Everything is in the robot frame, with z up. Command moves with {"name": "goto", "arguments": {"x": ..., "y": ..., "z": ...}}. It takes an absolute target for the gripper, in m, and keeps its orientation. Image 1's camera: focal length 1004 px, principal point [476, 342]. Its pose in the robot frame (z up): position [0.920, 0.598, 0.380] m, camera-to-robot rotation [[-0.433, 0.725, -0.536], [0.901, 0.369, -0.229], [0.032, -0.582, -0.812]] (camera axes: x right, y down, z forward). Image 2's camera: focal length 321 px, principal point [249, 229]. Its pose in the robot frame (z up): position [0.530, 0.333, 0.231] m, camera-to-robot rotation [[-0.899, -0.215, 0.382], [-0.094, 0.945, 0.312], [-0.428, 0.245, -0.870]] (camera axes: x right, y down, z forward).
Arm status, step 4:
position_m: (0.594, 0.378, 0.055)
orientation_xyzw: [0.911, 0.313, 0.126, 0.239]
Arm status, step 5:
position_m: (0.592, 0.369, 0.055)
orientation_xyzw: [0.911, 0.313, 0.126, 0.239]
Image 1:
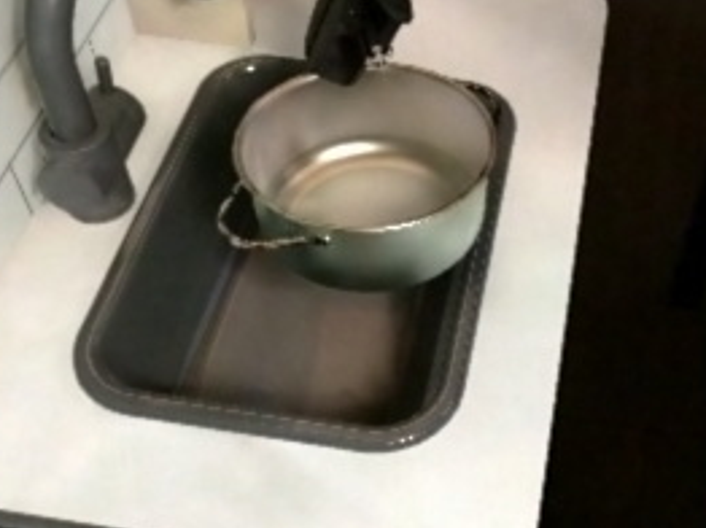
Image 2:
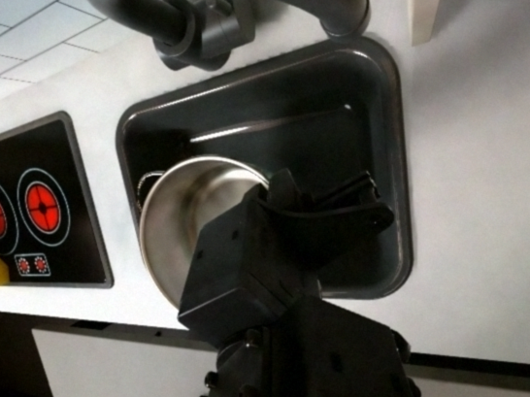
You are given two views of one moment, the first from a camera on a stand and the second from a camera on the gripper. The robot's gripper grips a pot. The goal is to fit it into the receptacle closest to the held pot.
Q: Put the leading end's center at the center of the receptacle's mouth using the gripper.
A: {"name": "goto", "arguments": {"x": 0.601, "y": 0.341, "z": 0.052}}
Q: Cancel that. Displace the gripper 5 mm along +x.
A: {"name": "goto", "arguments": {"x": 0.597, "y": 0.369, "z": 0.055}}
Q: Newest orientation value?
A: [0.911, 0.313, 0.126, 0.239]
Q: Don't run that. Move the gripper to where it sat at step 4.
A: {"name": "goto", "arguments": {"x": 0.594, "y": 0.378, "z": 0.055}}
